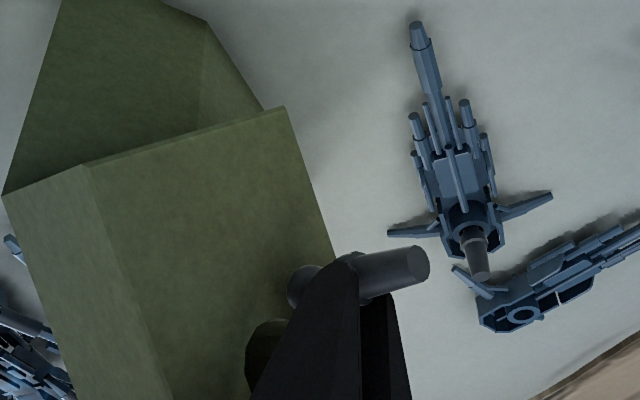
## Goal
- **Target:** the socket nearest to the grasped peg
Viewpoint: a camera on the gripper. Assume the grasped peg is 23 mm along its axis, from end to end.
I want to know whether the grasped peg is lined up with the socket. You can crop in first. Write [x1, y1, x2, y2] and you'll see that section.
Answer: [210, 50, 560, 400]
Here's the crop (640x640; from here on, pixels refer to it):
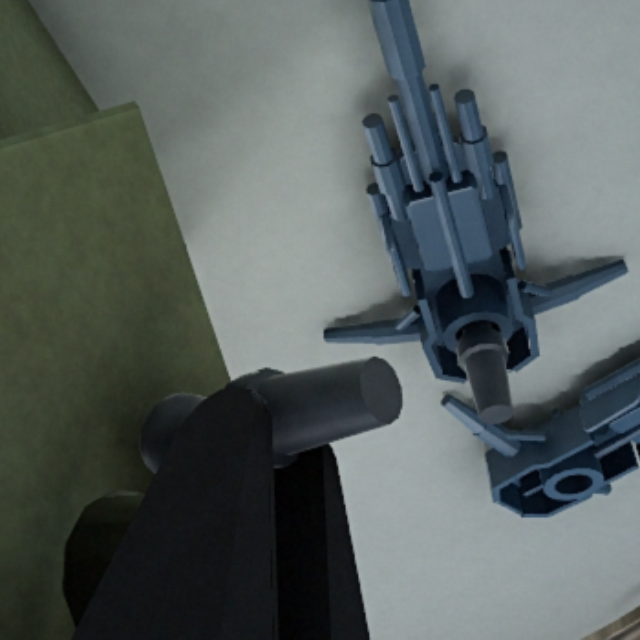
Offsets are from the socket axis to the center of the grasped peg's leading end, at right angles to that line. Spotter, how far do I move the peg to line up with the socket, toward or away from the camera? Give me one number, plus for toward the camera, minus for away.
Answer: +1.1 mm
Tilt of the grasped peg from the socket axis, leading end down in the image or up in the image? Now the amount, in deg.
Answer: 5° down
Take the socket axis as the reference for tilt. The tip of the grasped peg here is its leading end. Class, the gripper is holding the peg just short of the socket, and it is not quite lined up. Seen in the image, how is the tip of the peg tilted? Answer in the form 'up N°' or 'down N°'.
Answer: down 5°
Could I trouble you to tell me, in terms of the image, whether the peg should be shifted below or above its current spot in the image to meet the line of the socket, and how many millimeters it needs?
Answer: Below, 9.7 mm
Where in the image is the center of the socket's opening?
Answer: (125, 573)
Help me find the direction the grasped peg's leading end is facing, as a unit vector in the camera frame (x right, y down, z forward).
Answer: [-0.71, 0.25, 0.66]
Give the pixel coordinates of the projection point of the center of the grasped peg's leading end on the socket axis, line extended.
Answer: (151, 572)
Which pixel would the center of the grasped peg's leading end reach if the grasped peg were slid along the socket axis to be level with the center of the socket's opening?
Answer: (128, 450)
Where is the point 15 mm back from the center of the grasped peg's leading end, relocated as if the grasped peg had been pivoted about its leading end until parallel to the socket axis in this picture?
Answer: (297, 429)
